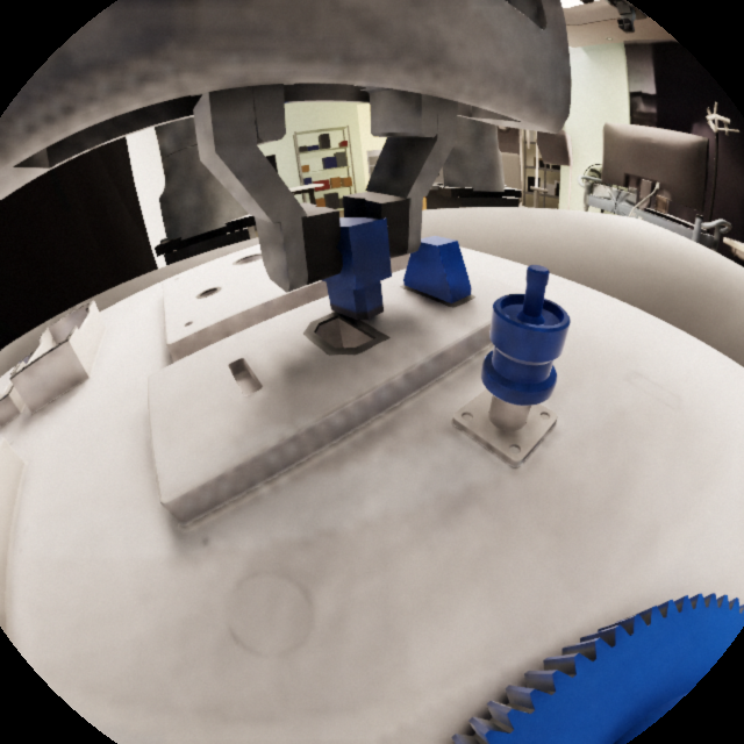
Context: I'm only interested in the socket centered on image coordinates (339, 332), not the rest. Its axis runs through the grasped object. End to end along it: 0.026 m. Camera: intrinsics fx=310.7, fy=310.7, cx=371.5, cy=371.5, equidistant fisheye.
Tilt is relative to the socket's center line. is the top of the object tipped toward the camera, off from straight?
no
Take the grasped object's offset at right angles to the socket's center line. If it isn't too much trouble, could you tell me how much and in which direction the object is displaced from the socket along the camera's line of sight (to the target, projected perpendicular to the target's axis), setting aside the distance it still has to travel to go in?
10.3 mm away from the camera
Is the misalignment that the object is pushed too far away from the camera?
Yes
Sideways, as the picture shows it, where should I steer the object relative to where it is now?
Further left
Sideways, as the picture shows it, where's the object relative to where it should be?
Too far right
